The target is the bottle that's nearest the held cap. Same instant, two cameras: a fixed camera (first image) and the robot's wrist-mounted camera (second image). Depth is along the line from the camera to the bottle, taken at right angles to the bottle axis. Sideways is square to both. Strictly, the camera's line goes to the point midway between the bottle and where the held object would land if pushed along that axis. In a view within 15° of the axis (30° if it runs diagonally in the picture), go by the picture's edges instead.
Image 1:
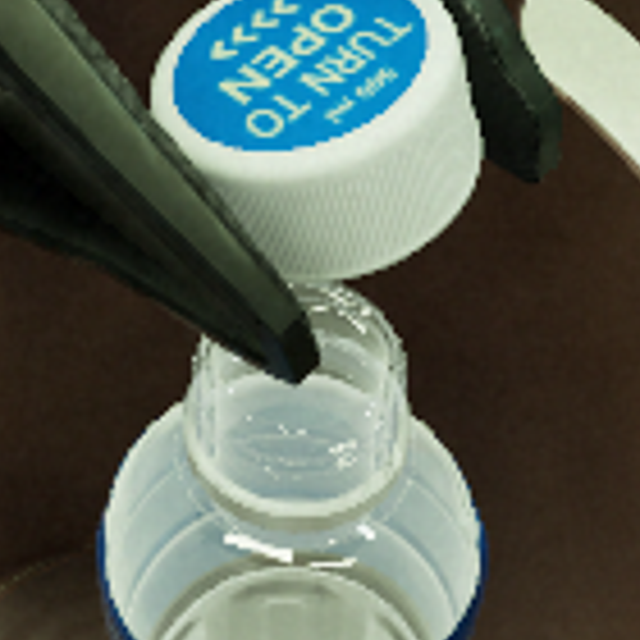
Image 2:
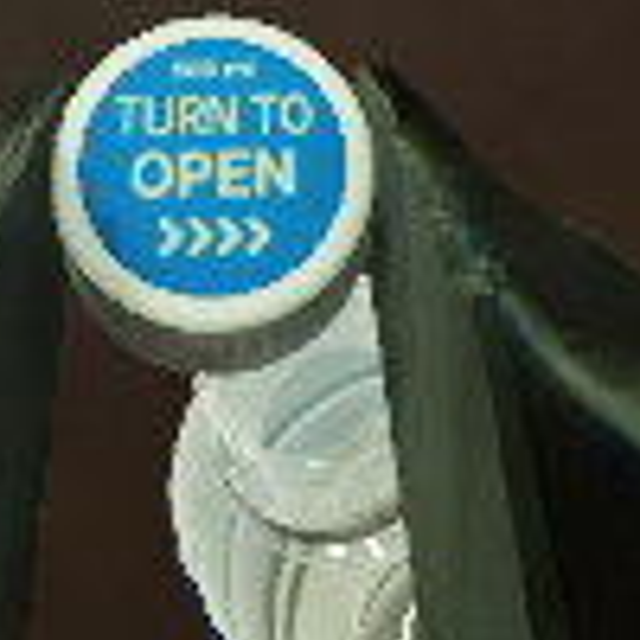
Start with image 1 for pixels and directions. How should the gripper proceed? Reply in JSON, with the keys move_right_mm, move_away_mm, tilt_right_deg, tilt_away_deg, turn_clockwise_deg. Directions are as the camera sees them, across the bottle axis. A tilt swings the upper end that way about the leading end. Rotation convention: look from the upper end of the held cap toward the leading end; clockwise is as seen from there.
{"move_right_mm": -1.5, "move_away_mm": 0.6, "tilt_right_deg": 17, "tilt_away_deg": 4, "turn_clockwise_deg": 0}
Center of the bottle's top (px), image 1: (300, 350)
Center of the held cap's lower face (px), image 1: (331, 162)
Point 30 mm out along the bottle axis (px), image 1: (315, 176)
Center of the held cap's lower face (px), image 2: (216, 213)
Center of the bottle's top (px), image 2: (297, 355)
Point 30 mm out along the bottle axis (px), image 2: (229, 239)
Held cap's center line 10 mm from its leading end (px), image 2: (214, 179)
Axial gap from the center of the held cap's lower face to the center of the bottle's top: 0.033 m
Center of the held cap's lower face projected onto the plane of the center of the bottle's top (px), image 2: (292, 343)
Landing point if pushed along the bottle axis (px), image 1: (311, 355)

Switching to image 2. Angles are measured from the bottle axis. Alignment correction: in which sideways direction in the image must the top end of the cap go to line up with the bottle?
Left

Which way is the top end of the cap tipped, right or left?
It's tipped right.
